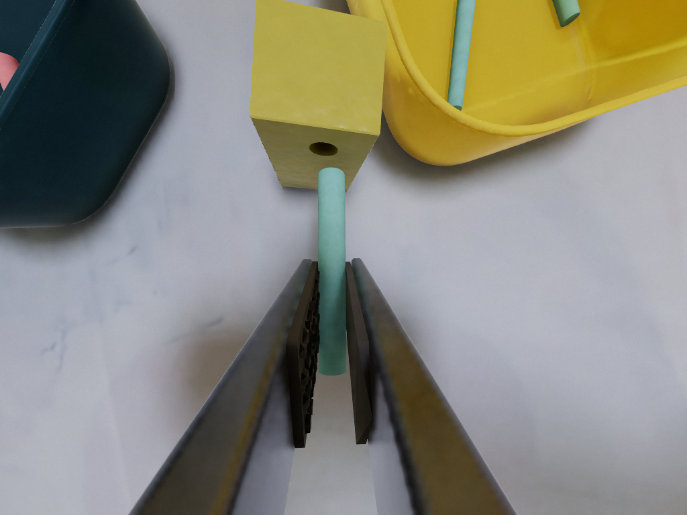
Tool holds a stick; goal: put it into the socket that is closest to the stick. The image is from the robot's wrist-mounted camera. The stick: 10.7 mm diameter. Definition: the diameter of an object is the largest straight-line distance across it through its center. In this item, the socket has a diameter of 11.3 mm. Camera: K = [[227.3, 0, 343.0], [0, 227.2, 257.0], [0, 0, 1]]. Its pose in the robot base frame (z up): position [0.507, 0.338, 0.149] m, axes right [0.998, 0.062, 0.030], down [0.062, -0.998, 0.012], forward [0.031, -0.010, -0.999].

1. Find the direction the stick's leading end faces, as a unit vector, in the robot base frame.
[-0.07, 0.97, -0.23]
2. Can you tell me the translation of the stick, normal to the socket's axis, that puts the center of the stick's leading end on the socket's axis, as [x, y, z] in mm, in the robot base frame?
[-3.6, 0.0, 1.8]
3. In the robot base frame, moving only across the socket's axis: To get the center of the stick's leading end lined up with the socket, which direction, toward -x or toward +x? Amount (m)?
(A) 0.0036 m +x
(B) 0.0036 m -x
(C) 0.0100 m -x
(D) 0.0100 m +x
B
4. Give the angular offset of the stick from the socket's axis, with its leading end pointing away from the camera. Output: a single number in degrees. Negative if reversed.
13
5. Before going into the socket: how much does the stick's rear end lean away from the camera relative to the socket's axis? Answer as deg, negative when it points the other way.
-13
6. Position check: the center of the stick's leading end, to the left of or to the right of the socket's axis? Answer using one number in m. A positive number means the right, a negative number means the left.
0.0037
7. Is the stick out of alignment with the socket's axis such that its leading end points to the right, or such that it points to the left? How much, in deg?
3 degrees left
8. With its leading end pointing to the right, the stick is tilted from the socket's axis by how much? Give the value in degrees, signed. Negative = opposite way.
-3
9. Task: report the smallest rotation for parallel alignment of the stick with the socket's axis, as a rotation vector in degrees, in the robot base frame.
[13, 0, -4]
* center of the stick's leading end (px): (331, 174)
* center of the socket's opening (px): (323, 149)
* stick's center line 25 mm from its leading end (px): (331, 234)
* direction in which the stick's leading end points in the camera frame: [-0.02, -0.98, 0.21]
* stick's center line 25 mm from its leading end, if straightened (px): (327, 237)
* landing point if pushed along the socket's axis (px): (332, 152)
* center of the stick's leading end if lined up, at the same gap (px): (322, 172)
